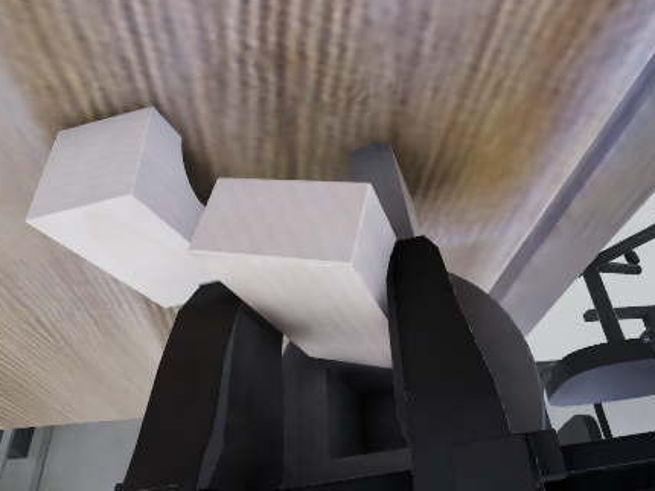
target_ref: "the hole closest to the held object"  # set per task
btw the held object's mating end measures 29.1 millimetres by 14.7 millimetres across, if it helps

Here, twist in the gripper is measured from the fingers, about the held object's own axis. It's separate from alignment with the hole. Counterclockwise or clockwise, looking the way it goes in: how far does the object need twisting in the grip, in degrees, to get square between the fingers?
counterclockwise, 17 degrees
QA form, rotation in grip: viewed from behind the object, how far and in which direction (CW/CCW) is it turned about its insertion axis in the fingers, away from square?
17° CW
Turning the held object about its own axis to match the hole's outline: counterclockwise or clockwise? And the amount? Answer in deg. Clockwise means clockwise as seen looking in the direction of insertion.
counterclockwise, 17°
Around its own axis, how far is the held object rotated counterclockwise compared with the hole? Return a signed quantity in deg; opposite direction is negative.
-17
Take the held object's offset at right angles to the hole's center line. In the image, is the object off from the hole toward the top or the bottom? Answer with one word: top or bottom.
top
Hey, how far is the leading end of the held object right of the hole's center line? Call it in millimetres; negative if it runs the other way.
-6
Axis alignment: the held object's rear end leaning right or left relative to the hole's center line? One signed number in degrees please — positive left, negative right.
0
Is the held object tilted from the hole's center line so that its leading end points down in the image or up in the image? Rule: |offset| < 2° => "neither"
neither
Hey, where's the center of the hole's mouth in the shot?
[398, 398]
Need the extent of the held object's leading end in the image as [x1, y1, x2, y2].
[308, 298, 431, 373]
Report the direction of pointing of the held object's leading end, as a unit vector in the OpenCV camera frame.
[0.24, 0.61, 0.76]
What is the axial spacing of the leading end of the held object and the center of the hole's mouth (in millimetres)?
2 mm
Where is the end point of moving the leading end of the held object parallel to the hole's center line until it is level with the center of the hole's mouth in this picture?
[372, 336]
